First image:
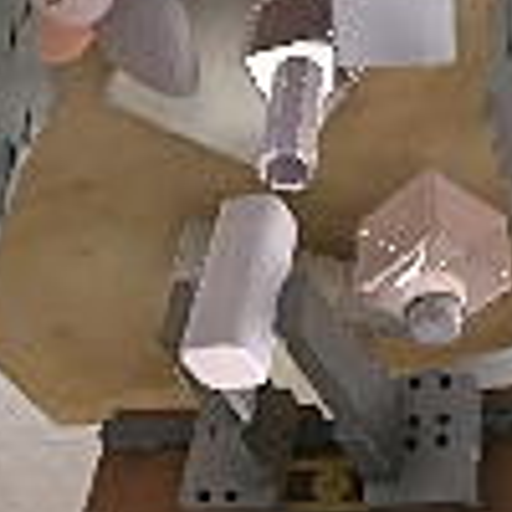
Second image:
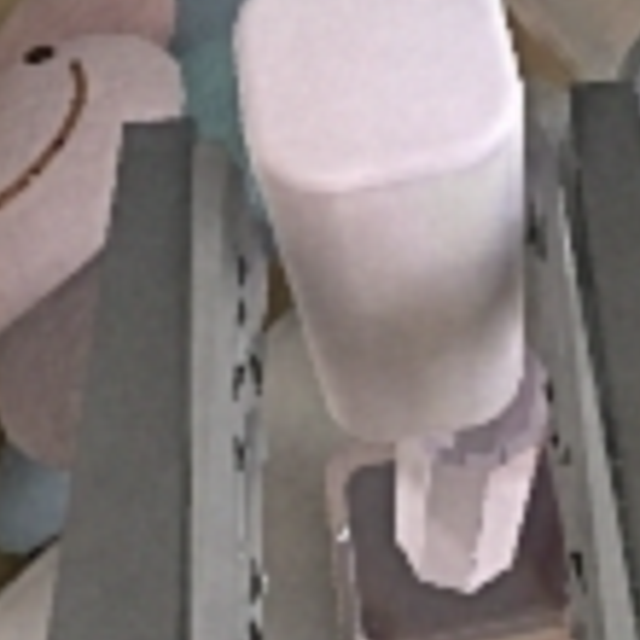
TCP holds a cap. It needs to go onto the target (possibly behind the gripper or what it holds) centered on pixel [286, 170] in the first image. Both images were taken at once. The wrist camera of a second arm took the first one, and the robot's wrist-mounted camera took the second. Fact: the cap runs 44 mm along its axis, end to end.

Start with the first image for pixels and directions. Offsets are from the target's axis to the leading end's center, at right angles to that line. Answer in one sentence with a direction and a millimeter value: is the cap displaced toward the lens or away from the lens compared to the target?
It is displaced 3 mm away from the lens.
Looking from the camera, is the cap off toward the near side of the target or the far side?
Far side
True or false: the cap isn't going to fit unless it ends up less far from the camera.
True
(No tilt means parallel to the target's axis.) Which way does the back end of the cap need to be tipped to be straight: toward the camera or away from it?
The back end needs to be tipped toward the camera.
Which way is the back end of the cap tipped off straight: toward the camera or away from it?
The back end is tipped away from the camera.
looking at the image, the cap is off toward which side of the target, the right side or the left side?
the left side
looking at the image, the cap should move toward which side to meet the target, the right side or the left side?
the right side
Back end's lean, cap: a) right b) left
b
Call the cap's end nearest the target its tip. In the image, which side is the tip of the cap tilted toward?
Right
